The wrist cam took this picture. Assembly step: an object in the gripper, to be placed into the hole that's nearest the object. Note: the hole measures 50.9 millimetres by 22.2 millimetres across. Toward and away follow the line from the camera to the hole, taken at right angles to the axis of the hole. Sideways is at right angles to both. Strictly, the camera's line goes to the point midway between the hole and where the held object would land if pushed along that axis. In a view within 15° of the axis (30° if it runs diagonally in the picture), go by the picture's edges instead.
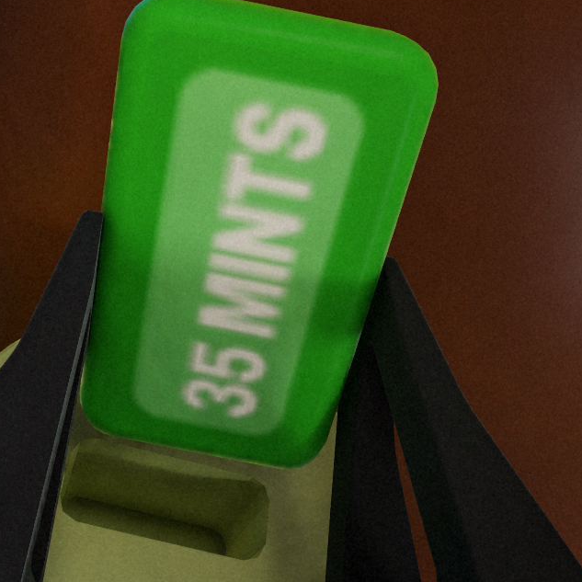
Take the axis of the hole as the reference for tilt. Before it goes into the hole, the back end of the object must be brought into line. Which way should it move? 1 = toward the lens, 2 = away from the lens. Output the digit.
1
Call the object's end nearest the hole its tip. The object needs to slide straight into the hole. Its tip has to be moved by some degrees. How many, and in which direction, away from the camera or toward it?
23 degrees, away from the camera.
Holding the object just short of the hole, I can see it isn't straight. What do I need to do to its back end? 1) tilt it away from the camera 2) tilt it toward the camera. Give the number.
2
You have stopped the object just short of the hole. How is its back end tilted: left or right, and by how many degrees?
Left, 15°
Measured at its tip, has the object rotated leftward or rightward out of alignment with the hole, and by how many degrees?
Rightward, 15°
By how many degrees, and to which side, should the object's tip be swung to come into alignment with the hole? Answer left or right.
15 degrees, left
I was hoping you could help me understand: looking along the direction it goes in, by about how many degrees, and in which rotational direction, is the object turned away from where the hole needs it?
3° clockwise
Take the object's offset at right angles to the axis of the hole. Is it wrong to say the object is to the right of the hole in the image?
Yes
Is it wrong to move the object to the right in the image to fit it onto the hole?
No
